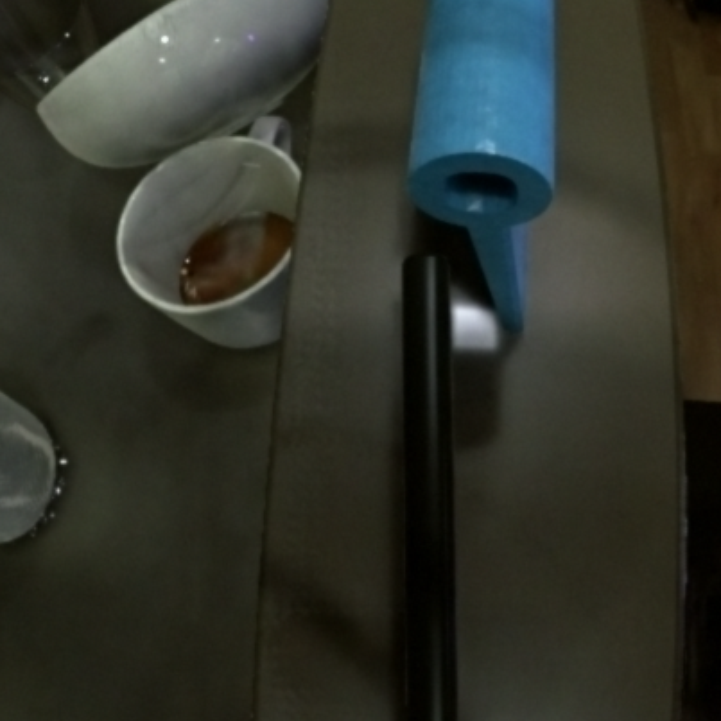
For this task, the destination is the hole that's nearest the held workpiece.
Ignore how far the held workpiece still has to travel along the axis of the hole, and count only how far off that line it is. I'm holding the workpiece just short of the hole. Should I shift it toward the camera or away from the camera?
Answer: I should shift it toward the camera.
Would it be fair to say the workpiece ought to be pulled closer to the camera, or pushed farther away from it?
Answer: pulled
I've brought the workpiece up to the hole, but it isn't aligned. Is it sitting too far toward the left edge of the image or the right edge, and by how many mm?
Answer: The left edge, 7.8 mm
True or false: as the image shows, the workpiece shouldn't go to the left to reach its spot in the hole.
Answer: True
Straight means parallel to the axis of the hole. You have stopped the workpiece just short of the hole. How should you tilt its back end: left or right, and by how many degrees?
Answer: Left, 5.8°
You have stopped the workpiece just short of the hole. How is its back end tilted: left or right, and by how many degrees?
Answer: Right, 5.8°
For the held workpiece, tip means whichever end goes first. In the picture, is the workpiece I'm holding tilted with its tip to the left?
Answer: Yes
